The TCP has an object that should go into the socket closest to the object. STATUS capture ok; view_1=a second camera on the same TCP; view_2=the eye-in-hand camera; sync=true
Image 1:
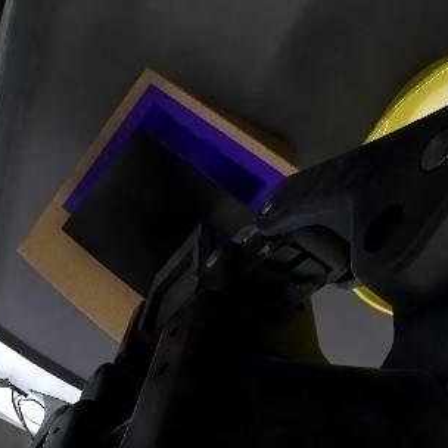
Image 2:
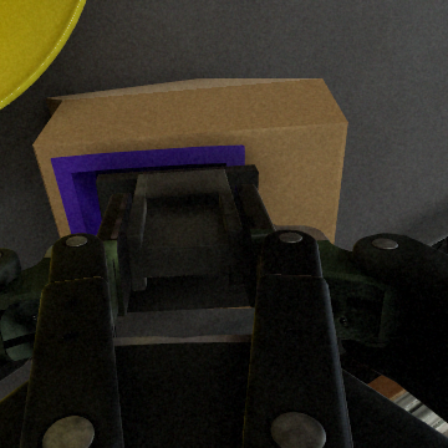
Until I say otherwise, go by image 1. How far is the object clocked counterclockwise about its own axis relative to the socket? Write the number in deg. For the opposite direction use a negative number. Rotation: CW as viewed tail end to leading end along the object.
-2
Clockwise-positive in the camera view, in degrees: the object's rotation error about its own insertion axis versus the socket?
2°
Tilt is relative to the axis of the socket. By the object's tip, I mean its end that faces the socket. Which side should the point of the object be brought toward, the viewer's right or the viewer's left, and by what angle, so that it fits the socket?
The viewer's right, 6°
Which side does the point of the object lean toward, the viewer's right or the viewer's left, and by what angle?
The viewer's left, 6°
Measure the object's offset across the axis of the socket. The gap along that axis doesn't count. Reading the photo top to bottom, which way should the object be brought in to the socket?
Toward the top
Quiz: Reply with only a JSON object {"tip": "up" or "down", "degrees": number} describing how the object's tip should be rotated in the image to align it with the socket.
{"tip": "down", "degrees": 10}
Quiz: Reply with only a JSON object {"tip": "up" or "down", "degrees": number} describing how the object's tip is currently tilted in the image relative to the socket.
{"tip": "up", "degrees": 10}
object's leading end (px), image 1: (155,222)
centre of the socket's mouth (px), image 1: (170,196)
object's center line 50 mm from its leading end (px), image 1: (134,265)
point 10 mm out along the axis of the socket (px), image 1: (165,197)
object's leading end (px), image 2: (180,242)
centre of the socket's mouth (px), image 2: (157,233)
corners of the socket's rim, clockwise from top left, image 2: (70,171), (226,161), (231,287), (101,291)
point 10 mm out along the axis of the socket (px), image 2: (154,248)
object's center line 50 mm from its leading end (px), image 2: (183,318)
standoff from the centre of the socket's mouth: 11 mm
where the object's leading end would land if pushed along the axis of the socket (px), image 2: (182,226)
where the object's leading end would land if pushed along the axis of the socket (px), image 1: (161,220)
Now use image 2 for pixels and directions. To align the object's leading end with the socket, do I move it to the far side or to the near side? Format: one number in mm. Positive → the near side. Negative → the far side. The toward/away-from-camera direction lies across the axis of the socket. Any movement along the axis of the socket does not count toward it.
-5
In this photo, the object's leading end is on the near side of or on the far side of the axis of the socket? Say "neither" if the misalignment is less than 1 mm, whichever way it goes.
near side
